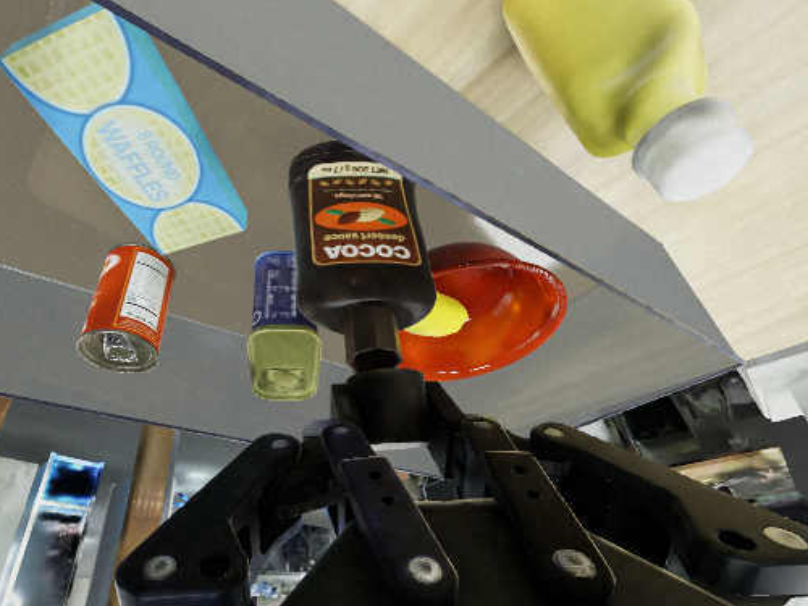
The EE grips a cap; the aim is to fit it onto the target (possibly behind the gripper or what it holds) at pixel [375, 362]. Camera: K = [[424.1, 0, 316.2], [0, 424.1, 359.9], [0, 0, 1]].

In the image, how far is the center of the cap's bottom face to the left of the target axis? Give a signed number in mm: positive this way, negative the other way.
-3.0
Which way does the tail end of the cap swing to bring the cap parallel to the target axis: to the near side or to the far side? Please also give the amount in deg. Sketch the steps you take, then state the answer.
Leading end at (384, 378)
20 mm back along its center line: (388, 429)
If it were straight, that would be at (390, 425)
The difference has a component of 5.8 px to the far side
At about 1.07 px/mm, that's 5.8 / 1.07 = 5.4 mm
Its tail end leans asin(5.4 / 20) = 16° that way, so its leading end points to the near side
Answer: 16° to the near side
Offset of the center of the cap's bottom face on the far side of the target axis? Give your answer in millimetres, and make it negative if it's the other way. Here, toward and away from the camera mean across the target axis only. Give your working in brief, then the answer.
Leading end at (384, 378), target at (375, 362)
Gap along the axis ≈ 17.9 mm
Pushed straight on, it lands at (379, 340)
Its miss has a component of 20.9 px to the near side
Scale that way ≈ 1.27 px/mm
Offset = 20.9 / 1.27 = 16.5 mm
Answer: -16.5
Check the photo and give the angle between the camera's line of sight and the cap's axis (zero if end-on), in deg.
76
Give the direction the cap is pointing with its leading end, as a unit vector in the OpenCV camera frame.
[-0.04, -0.96, 0.29]
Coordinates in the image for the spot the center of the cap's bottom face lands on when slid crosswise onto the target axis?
(379, 398)
